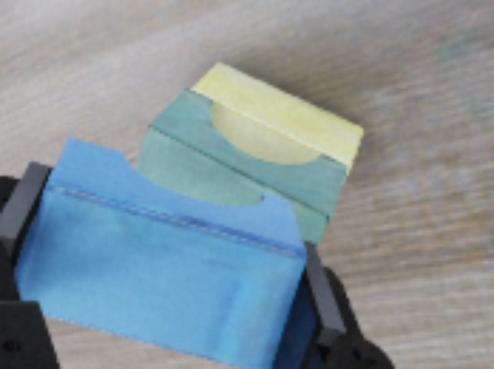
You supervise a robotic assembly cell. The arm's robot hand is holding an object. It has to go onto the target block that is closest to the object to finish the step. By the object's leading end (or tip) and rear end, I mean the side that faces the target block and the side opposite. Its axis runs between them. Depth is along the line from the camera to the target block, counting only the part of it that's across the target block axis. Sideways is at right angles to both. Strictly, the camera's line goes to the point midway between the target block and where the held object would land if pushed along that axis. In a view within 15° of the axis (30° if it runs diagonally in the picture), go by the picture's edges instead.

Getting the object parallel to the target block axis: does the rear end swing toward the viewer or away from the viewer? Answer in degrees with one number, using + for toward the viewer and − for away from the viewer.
-23
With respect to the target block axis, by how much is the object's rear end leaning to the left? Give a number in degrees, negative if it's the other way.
-16
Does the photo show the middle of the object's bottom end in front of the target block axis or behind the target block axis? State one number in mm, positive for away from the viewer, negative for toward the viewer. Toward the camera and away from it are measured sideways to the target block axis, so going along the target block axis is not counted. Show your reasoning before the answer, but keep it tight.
Leading end at (163, 220), target block at (220, 207)
Gap along the axis ≈ 26.8 mm
Pushed straight on, it lands at (201, 169)
Its miss has a component of 18.4 px toward the viewer
Scale that way ≈ 2.64 px/mm
Offset = 18.4 / 2.64 = 7.0 mm
Final answer: -7.0
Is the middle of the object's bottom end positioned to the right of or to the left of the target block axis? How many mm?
Left, 10.8 mm
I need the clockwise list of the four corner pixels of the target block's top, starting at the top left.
(146, 122), (331, 217), (296, 293), (123, 198)
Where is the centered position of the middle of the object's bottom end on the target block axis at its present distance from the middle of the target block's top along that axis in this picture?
(184, 262)
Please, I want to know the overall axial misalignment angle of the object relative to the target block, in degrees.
27 deg
